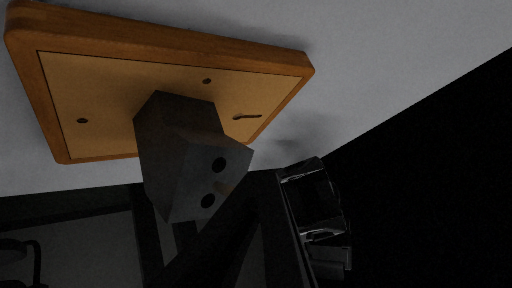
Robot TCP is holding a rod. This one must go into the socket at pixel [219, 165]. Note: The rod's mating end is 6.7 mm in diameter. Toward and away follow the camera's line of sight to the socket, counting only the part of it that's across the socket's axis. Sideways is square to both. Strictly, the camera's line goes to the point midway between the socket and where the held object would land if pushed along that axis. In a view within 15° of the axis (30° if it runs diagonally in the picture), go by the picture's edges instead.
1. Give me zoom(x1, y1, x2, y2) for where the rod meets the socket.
zoom(150, 130, 250, 230)
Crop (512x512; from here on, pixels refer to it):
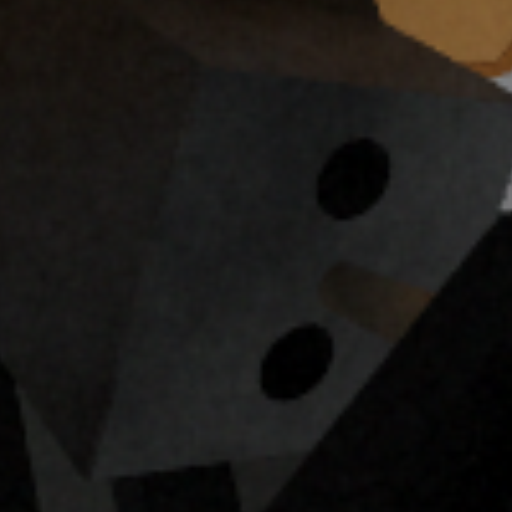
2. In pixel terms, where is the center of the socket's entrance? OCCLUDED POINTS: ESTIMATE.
(354, 179)
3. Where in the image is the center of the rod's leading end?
(336, 285)
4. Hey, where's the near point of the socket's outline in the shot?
(328, 157)
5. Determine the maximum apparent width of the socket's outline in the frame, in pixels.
89
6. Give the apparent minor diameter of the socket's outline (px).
65
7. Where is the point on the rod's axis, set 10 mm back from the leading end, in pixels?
(406, 316)
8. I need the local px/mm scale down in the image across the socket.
9.8
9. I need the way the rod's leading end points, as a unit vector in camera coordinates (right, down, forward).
[-0.77, -0.18, 0.61]
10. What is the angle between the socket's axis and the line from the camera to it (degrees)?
42
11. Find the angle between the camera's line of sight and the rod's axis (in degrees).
46
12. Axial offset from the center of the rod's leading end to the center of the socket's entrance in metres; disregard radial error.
0.006 m
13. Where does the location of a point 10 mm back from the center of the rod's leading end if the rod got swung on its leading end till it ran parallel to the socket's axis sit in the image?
(392, 334)
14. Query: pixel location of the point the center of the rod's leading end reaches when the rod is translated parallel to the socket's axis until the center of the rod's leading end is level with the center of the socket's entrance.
(304, 258)
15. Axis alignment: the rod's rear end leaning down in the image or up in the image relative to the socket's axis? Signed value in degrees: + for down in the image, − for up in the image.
-12
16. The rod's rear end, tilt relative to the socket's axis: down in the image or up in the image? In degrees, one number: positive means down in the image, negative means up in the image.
-12
